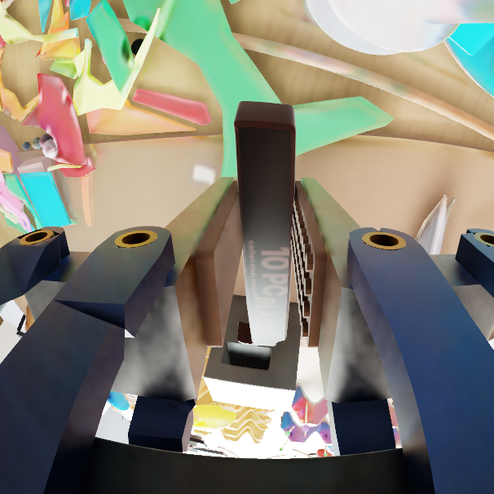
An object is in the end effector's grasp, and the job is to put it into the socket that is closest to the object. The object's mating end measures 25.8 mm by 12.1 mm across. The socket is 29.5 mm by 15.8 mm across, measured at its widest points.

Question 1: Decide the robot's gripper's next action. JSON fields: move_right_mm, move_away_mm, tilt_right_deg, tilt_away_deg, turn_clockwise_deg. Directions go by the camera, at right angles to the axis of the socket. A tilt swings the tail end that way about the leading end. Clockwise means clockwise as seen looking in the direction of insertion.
{"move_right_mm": -9.7, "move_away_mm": 0.2, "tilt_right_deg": 2, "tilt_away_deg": 7, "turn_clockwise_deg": 7}
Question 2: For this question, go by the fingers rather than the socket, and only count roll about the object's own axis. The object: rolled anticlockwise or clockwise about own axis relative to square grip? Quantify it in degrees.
clockwise, 1°
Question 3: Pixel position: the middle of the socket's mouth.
[246, 355]
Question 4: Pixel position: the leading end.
[262, 336]
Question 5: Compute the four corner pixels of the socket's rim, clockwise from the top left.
[225, 341], [272, 348], [268, 370], [220, 363]
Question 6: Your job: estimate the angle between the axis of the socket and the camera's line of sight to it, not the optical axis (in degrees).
26°
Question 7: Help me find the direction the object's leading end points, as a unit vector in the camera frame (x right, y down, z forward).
[-0.02, 0.66, 0.75]
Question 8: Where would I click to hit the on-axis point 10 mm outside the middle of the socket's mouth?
[245, 348]
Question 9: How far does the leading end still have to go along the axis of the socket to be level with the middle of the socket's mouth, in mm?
23.9 mm
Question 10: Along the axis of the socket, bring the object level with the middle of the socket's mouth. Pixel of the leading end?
[262, 355]
